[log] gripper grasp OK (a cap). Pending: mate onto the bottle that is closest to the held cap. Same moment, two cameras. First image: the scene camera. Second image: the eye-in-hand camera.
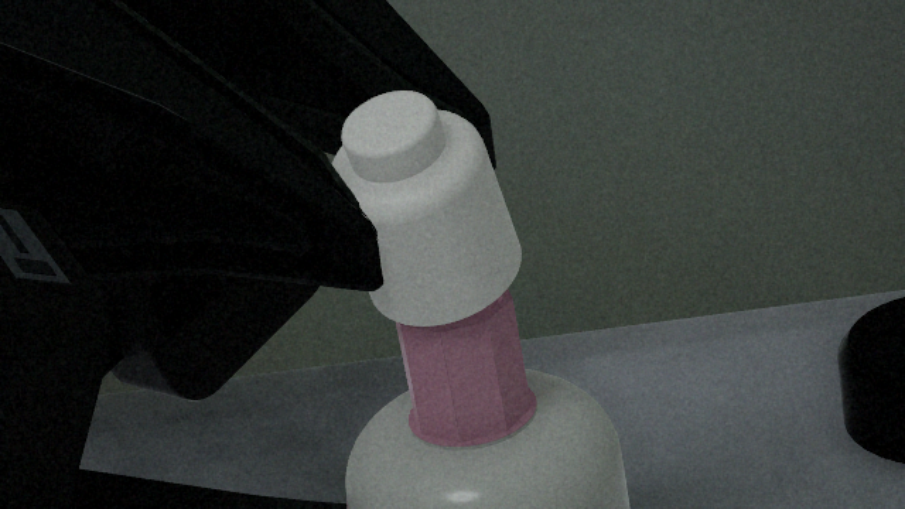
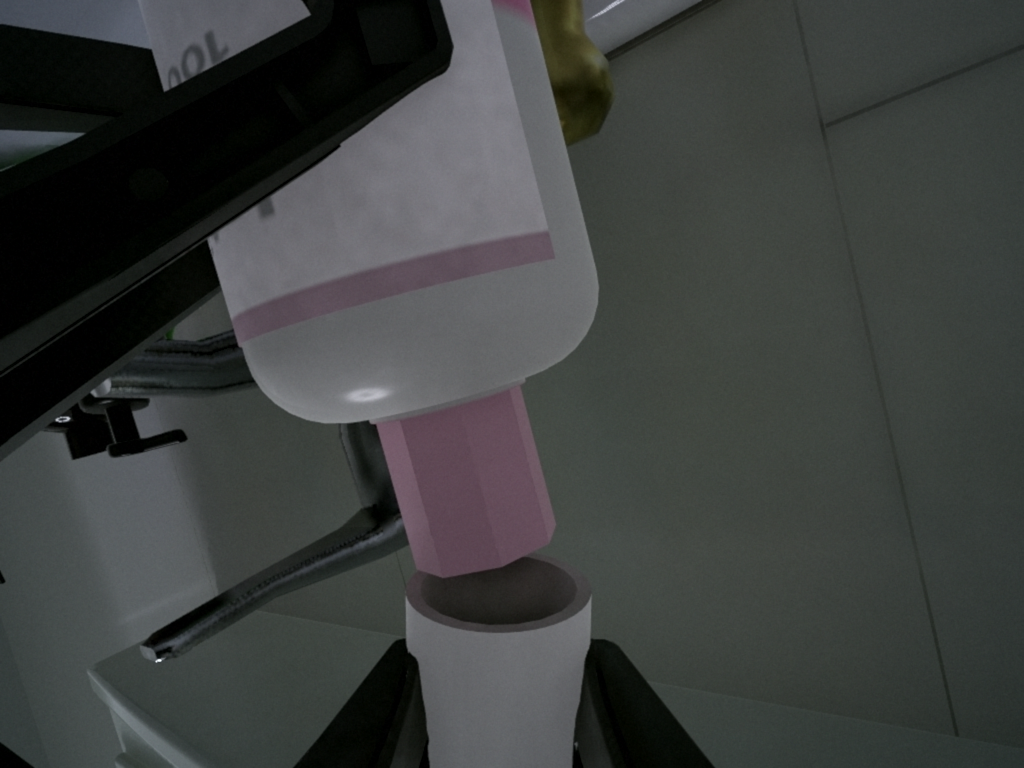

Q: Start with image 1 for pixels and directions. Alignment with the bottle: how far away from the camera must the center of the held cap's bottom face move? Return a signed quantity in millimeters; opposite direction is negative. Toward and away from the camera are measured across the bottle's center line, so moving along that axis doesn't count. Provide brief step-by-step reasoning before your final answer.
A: Image 1: leading end at (445, 269), bottle at (451, 300)
Image 2: leading end at (498, 586), bottle at (488, 546)
Let g be the gap along the axis, d the offset away from image 1's camera, and s the offset to the right in image 1
s ≈ -0.1 mm
In image 1 it looks 4.7 mm out along the axis: 0.89 g + 0.46 d = 4.7
In image 2 it looks 0.0 mm across the axis (right is positive): 0.57 d + 0.82 s = 0.0
Solving: g = 5.2 mm, d = 0.1 mm
=> -0.1
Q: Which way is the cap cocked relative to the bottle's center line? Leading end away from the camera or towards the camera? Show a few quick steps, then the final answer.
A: If it were straight, the cap would be seen about 63° from end-on
It's seen about 50° from end-on
Its back end leans 63 - 50 = 13° towards the camera, so its leading end points away from the camera
=> away
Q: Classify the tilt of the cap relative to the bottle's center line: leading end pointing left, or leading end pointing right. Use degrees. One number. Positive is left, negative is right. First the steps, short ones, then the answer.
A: Leading end at (445, 269)
20 mm back along its center line: (406, 170)
If it were straight, that would be at (422, 148)
The difference has a component of 19.6 px left
At about 6.93 px/mm, that's 19.6 / 6.93 = 2.8 mm
Its back end leans asin(2.8 / 20) = 8° that way, so its leading end points right
=> -8
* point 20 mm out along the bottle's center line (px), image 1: (429, 181)
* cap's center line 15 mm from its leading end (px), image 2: (498, 693)
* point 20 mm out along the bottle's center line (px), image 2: (527, 692)
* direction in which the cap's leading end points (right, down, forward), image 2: [0.01, -0.99, -0.17]
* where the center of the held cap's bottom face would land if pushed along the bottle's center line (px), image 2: (488, 547)
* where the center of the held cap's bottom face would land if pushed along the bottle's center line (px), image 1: (450, 300)
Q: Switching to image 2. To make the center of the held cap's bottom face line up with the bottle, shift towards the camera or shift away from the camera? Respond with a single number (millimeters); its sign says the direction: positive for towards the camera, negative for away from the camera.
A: -0.2
